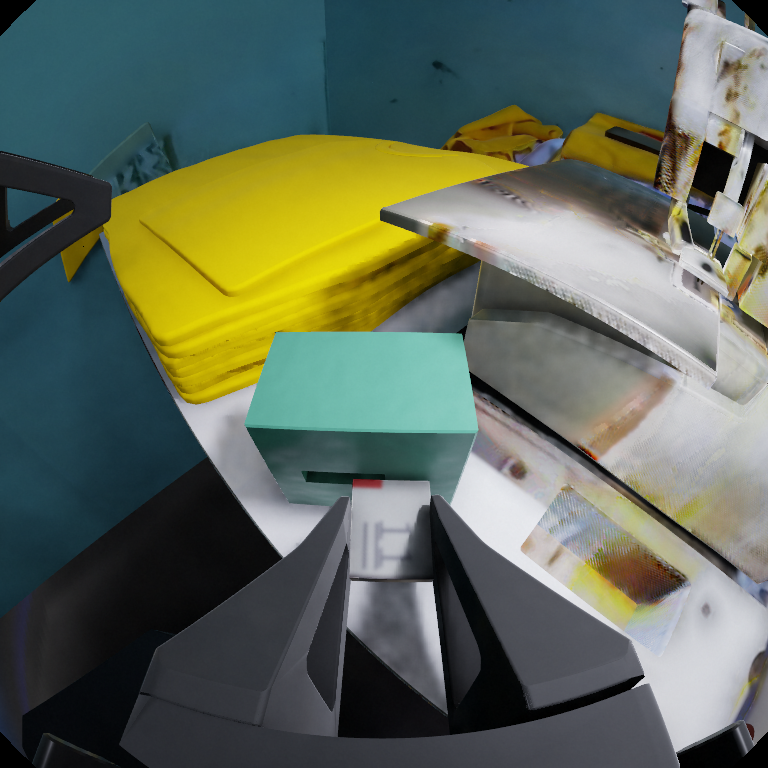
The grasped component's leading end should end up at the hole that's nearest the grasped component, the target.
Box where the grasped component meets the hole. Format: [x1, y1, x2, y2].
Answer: [280, 390, 580, 690]
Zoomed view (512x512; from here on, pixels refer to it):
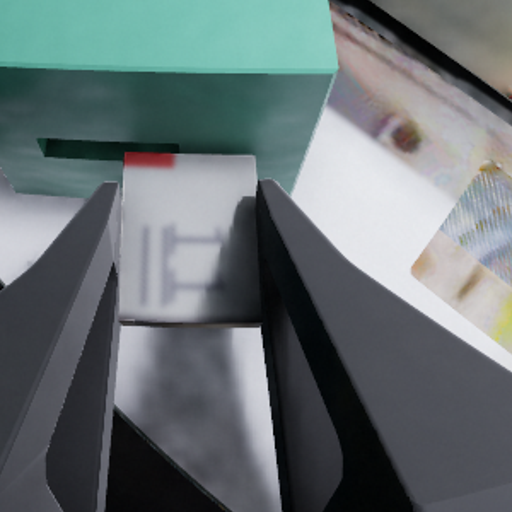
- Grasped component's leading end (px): (189, 159)
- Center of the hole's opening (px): (108, 151)
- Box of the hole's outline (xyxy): [35, 137, 179, 163]
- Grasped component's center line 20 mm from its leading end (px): (187, 257)
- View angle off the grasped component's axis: 68°
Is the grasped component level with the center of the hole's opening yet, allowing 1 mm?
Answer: Yes
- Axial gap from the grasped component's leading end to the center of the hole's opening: 0.5 mm
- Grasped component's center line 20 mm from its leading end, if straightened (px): (186, 256)
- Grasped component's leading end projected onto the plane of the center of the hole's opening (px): (189, 157)
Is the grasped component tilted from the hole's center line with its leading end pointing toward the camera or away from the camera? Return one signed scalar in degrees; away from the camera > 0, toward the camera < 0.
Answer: -3
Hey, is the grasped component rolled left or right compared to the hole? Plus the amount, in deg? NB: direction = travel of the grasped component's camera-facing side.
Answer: 1° right
